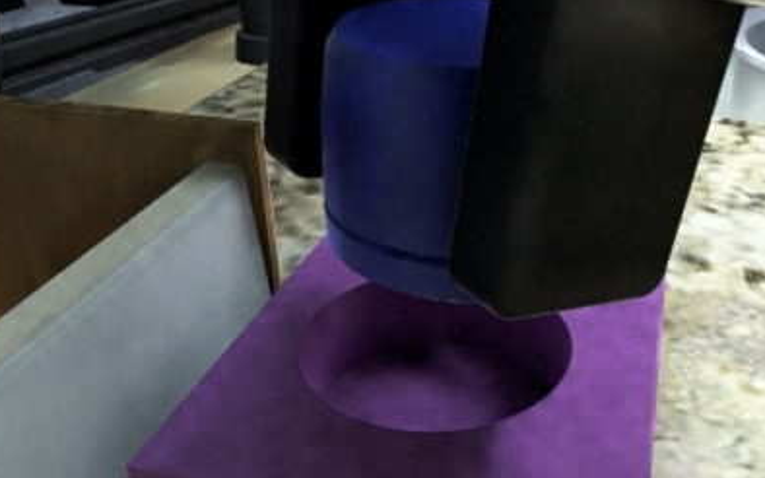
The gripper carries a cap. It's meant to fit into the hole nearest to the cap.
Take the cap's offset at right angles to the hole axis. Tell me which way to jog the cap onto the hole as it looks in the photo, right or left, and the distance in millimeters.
Left, 4.5 millimeters
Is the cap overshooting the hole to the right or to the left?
right
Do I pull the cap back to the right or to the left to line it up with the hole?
left
